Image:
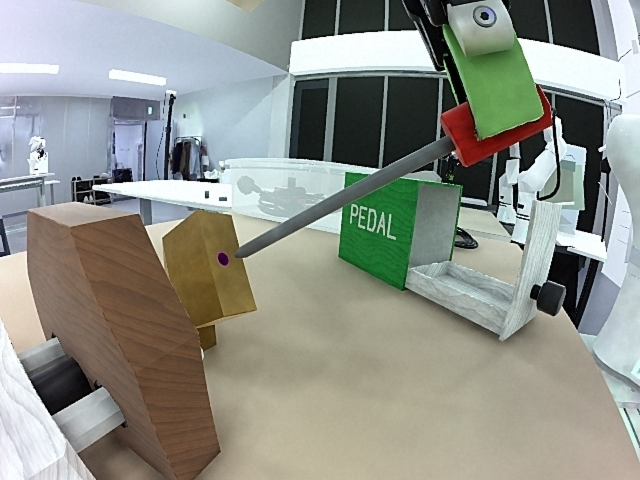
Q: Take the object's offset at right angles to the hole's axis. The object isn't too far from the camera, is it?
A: Yes, it is.
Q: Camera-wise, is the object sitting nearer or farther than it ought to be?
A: farther
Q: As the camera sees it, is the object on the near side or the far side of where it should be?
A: the far side
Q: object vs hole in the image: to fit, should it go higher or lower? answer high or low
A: high
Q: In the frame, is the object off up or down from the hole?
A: down
